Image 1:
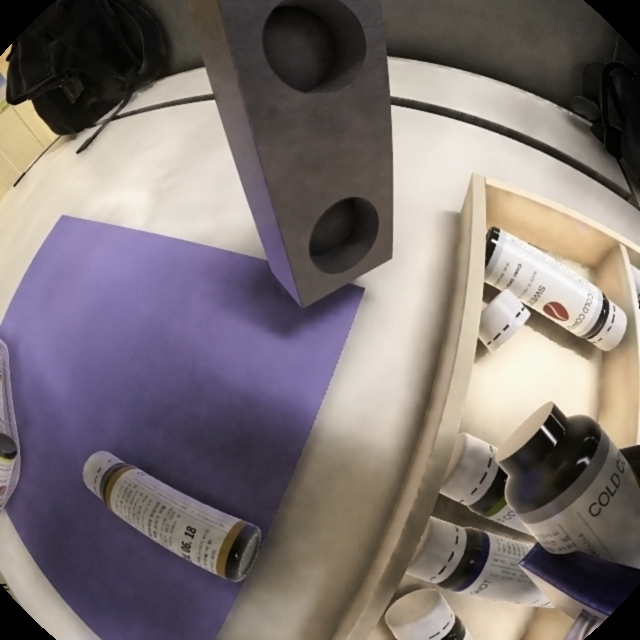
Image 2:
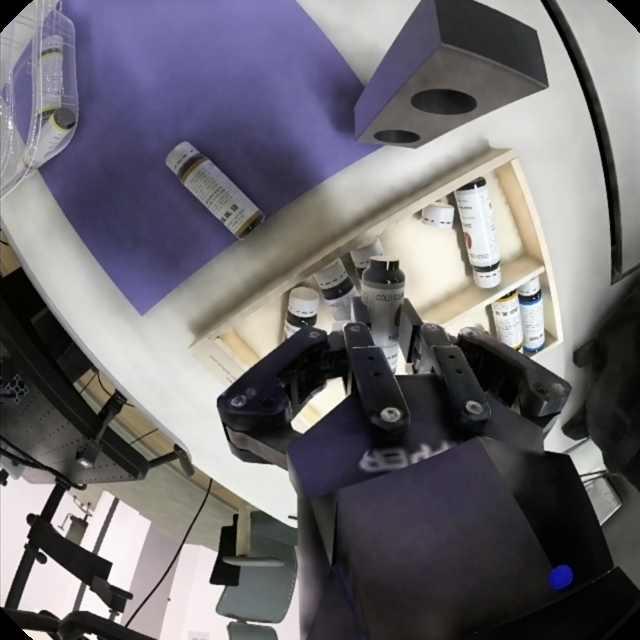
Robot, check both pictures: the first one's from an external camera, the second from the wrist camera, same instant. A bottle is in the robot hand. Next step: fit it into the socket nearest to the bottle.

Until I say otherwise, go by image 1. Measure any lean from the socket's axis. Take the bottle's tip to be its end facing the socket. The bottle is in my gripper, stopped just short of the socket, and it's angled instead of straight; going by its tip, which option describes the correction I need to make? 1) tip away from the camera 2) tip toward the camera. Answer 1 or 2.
1
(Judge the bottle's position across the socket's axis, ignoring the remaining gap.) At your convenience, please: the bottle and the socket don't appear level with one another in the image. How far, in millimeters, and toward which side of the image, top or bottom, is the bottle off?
Toward the bottom, 5.8 mm
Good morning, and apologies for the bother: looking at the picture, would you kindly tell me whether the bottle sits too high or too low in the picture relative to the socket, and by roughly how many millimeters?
Too low, by 5.8 mm
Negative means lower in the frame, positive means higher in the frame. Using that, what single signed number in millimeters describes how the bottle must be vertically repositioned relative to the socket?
+5.8 mm
